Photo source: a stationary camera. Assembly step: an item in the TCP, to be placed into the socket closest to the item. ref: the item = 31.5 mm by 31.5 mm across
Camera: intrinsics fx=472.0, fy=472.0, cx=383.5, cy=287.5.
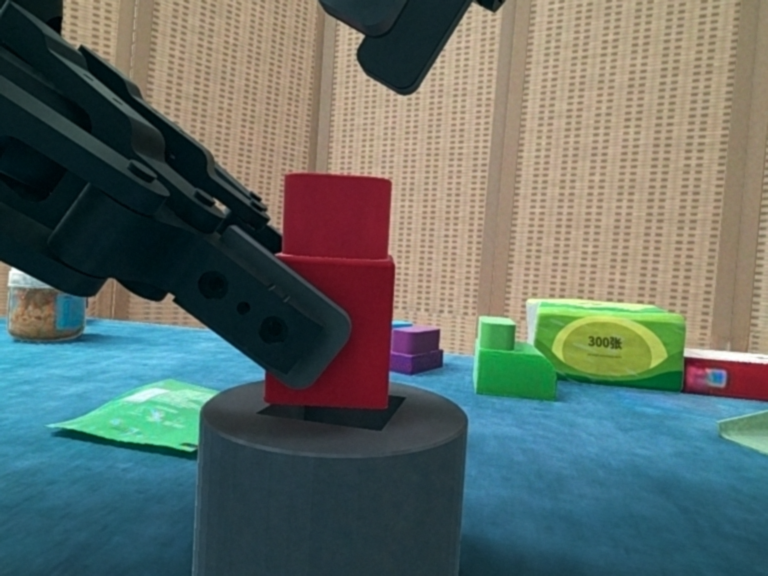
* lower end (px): (331, 385)
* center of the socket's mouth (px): (337, 404)
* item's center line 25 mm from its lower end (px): (335, 299)
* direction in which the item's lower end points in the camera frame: [-0.05, 0.99, 0.13]
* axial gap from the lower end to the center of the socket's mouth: 6.2 mm
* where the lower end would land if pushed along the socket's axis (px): (330, 407)
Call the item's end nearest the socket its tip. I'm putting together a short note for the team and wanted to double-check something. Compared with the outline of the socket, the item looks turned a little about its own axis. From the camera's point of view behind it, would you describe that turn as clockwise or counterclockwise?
Counterclockwise
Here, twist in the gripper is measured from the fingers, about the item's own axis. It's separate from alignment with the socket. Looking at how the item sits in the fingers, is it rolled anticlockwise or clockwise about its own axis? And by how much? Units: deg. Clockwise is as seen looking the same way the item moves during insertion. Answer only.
1° clockwise
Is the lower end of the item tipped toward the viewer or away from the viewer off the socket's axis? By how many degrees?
5° away
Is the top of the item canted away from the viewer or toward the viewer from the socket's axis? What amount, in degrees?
5° toward
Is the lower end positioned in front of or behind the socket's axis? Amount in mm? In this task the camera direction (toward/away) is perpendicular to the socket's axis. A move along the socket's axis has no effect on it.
2.8 mm in front
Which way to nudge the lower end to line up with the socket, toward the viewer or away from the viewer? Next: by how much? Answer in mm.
2.8 mm away
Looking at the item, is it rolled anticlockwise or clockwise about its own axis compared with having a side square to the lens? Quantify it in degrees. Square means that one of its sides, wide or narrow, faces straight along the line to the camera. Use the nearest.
5° clockwise
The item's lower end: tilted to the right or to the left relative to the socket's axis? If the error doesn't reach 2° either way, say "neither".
neither
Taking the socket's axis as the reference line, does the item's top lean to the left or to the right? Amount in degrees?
1° left
